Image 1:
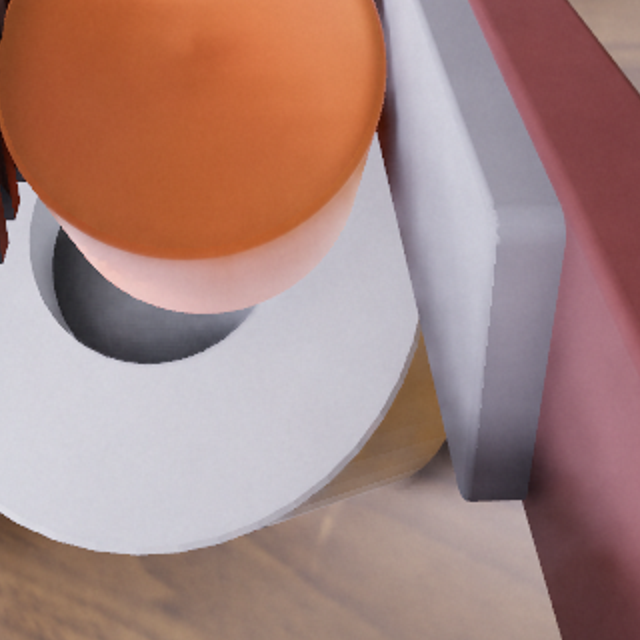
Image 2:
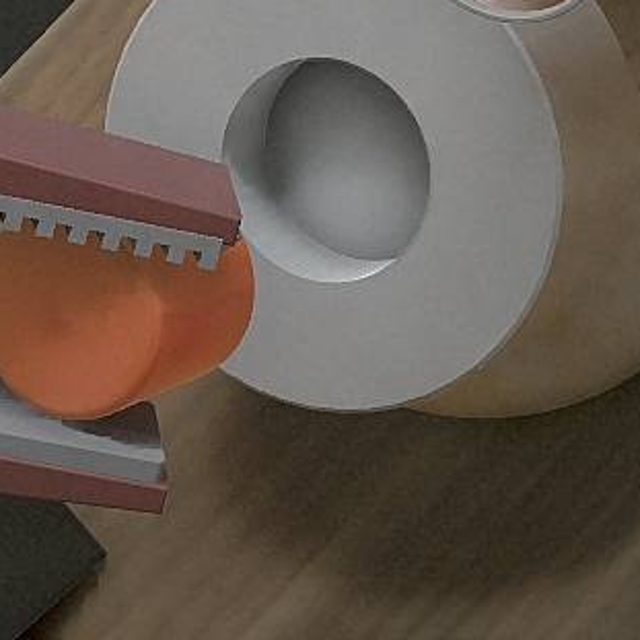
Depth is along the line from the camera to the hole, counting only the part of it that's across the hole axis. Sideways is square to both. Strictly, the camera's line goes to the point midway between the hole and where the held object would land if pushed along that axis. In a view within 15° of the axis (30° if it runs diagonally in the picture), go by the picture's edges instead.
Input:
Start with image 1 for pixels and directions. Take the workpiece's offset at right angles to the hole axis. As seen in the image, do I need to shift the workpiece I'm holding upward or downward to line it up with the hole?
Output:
upward
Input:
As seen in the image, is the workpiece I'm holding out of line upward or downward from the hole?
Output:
downward
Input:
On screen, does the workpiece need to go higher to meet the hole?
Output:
Yes
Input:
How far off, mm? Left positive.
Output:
-8.9 mm
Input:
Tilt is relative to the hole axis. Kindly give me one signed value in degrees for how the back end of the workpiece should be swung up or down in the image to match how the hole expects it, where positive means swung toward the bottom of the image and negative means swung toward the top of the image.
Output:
-3°
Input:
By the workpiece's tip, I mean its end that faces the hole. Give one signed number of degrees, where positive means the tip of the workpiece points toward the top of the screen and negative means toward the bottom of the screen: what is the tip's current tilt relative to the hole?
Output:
3
